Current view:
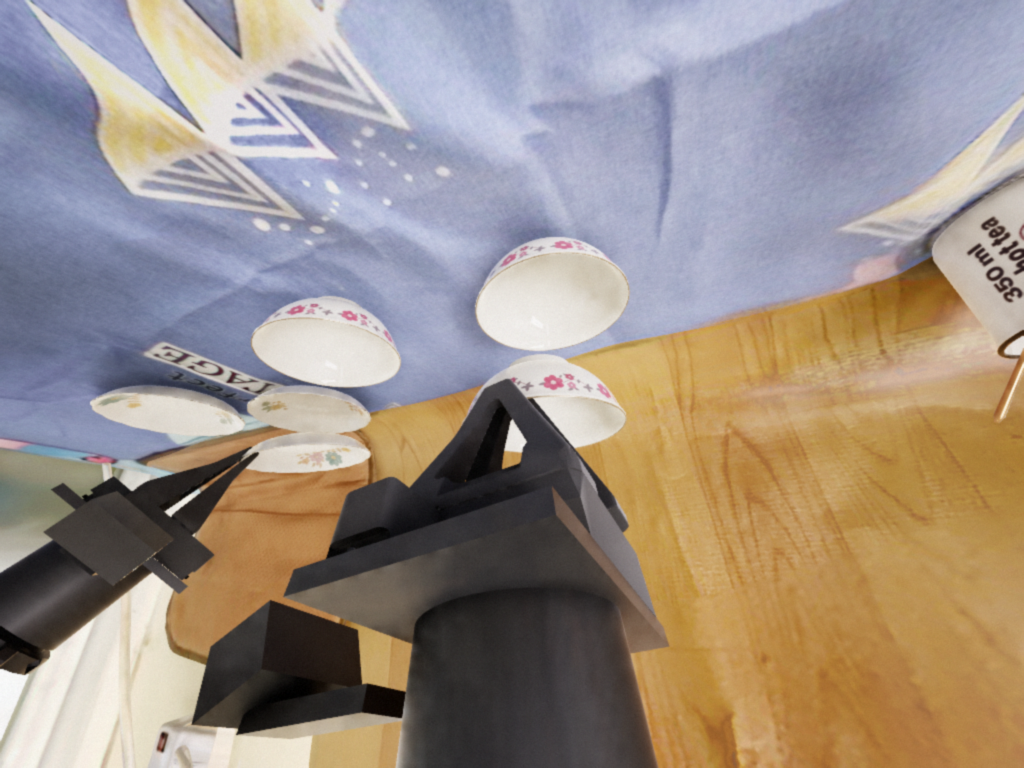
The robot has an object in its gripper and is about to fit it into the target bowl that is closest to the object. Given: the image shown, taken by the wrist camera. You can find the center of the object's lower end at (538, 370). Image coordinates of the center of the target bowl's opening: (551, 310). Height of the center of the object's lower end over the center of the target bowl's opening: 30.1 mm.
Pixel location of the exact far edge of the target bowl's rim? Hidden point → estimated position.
(554, 348)
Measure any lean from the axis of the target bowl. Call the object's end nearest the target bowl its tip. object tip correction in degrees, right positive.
-1.9
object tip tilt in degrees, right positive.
1.9
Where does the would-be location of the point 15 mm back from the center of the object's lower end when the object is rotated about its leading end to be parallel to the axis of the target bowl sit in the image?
(541, 392)
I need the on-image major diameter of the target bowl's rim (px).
150
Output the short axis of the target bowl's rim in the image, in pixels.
91
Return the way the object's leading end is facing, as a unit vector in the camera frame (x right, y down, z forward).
[-0.03, -0.89, 0.45]
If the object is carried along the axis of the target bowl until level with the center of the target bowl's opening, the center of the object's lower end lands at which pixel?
(533, 329)
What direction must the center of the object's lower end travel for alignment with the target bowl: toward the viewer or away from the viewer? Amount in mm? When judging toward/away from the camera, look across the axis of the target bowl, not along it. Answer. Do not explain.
17 mm toward
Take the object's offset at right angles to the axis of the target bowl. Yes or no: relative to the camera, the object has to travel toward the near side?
Yes
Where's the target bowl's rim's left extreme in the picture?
(479, 321)
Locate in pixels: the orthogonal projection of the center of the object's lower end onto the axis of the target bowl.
(557, 353)
